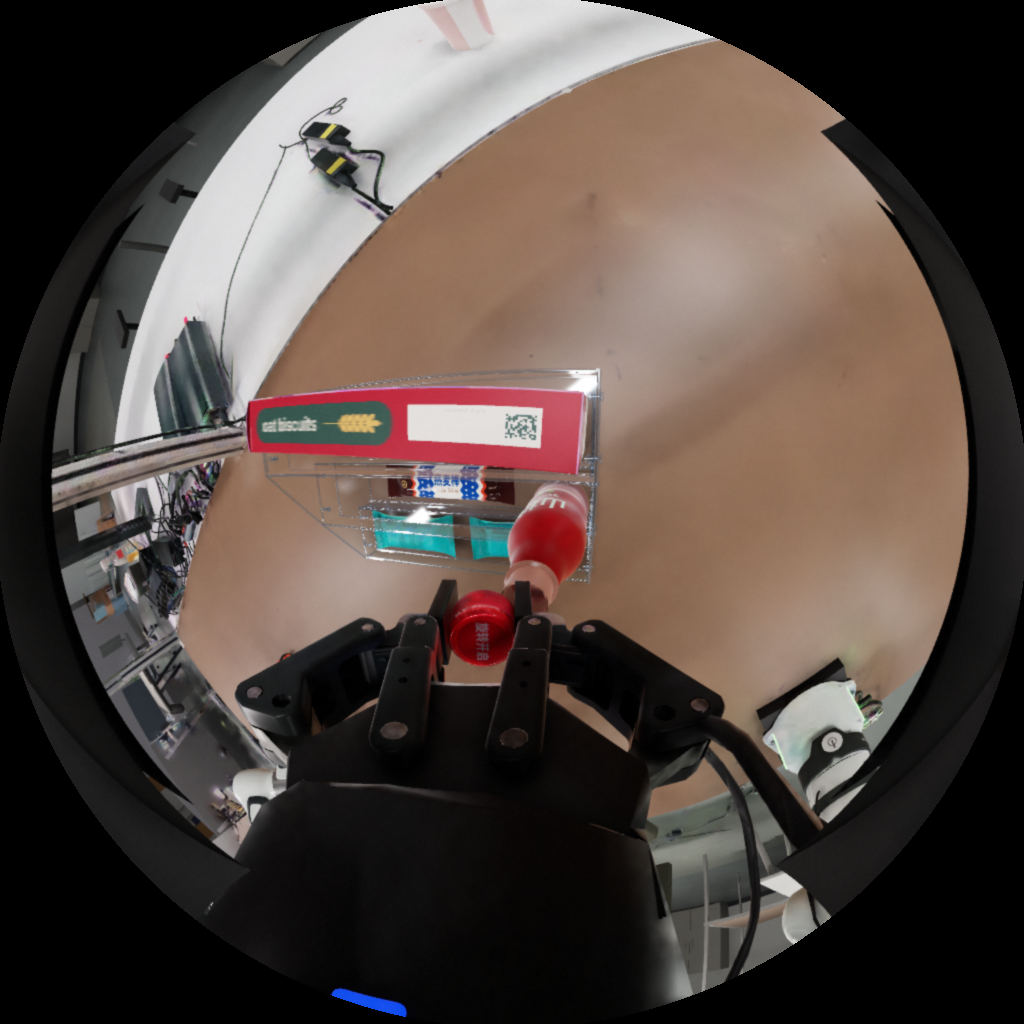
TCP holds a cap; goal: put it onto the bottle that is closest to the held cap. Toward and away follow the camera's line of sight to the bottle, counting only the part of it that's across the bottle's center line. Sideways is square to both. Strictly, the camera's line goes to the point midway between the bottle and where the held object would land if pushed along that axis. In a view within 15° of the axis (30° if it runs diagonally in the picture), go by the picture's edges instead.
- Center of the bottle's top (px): [523, 603]
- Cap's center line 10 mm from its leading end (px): [483, 629]
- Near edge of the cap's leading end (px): [495, 590]
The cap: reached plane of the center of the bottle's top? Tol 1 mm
No
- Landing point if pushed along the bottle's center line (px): [496, 596]
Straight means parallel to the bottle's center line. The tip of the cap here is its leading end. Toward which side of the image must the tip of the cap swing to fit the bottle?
Right
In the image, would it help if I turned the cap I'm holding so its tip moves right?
Yes
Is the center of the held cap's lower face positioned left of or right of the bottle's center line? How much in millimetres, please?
13 mm left
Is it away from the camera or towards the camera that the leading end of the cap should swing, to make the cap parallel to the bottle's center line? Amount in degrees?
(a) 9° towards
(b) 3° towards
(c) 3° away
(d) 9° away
a
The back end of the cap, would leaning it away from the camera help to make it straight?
Yes
